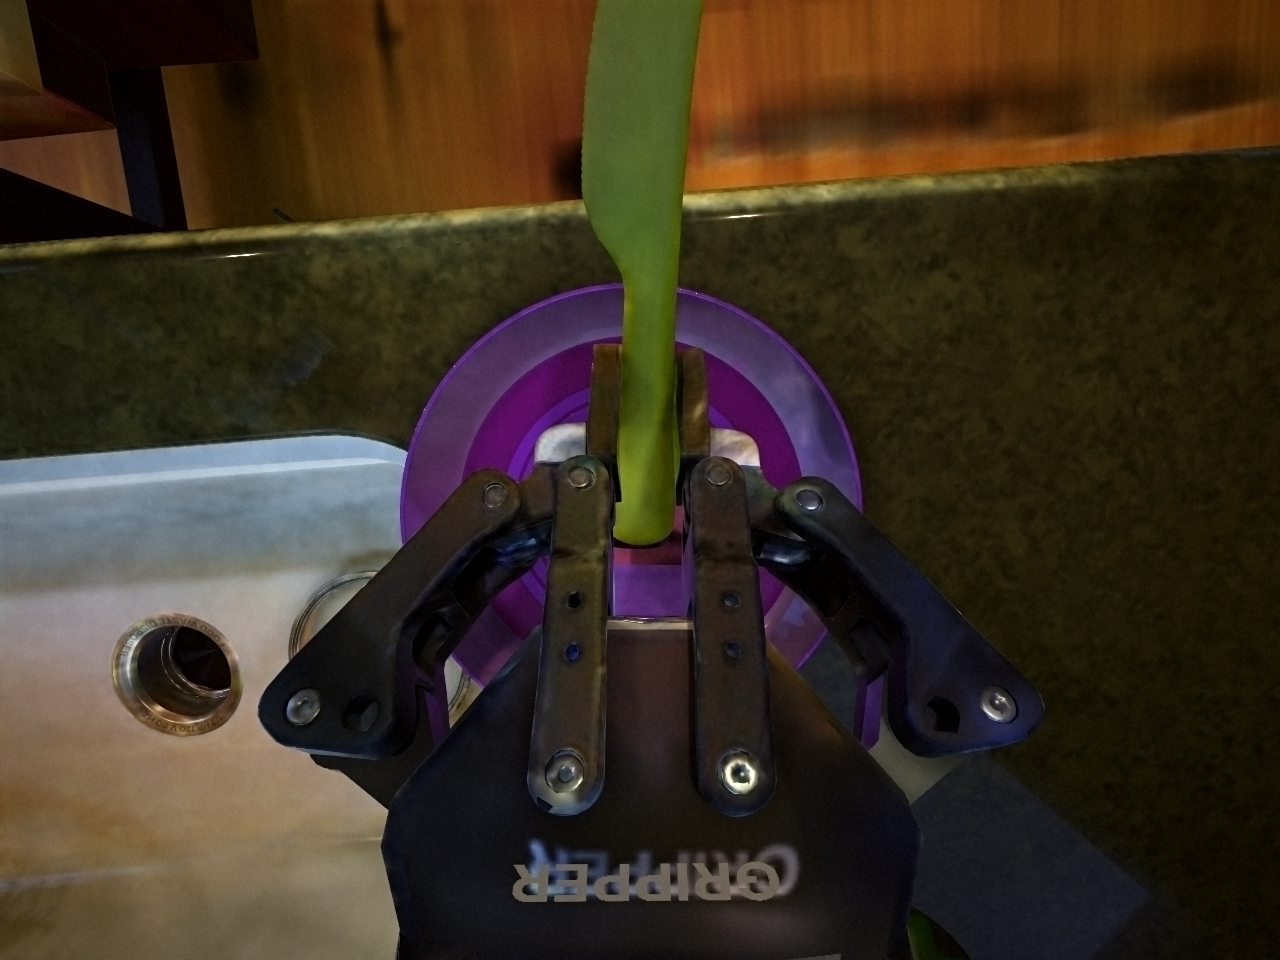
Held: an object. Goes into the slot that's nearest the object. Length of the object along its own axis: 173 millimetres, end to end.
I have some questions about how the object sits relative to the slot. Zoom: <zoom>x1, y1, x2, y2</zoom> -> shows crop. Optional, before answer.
<zoom>460, 330, 720, 590</zoom>
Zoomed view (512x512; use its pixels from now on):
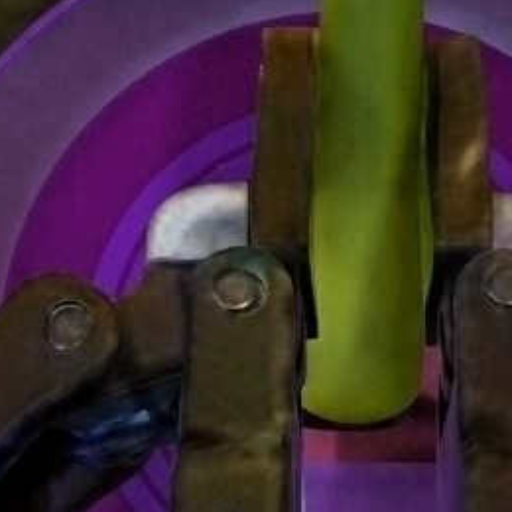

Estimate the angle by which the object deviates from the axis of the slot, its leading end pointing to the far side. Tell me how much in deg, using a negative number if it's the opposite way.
-1

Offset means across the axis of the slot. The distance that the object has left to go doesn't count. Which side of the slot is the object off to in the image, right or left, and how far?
Right, 1.9 mm

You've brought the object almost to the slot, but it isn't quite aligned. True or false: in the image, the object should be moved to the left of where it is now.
True

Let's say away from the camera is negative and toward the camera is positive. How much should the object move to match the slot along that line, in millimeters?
-2.8 mm

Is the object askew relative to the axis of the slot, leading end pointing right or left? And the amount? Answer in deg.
1° left

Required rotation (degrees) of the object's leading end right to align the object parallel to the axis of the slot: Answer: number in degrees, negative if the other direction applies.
1
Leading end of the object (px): (352, 418)
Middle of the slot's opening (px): (342, 407)
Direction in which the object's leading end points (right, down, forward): [-0.04, 0.77, 0.63]

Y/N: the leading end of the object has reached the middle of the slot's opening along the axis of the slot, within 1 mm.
Yes
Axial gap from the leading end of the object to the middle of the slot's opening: 0.2 mm
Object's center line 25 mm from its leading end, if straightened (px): (355, 311)
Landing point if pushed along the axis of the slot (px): (352, 419)
